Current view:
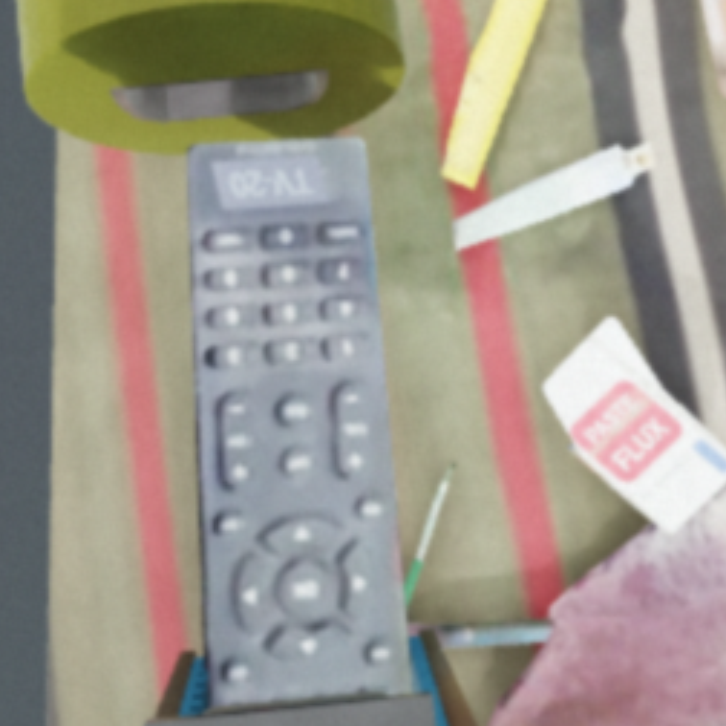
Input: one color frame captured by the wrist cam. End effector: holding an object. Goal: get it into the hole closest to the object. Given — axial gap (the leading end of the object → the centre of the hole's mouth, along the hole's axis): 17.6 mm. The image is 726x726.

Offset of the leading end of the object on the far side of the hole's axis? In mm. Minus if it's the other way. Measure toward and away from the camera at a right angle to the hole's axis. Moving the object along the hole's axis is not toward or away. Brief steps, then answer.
Leading end at (277, 150), hole at (225, 98)
Gap along the axis ≈ 17.6 mm
Pushed straight in, it lands at (268, 84)
Its miss has a component of 10.6 px toward the camera
Scale that way ≈ 1.52 px/mm
Offset = 10.6 / 1.52 = 7.0 mm
Answer: -7.0
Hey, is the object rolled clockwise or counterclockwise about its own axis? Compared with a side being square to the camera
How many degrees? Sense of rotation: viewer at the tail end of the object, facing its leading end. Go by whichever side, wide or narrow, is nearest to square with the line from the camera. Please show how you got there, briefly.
Across its leading end, its midline runs from (191, 154) to (361, 147)
Square to the camera, that would run from (191, 154) to (361, 147)
So it's rolled about 0°
Answer: 0°
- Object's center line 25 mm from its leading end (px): (283, 248)
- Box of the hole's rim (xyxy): [124, 73, 316, 119]
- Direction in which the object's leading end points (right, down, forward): [-0.07, -0.99, 0.11]
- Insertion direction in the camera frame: [-0.13, -0.99, 0.11]
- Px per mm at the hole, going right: 3.8
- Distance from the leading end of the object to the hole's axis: 13.5 mm
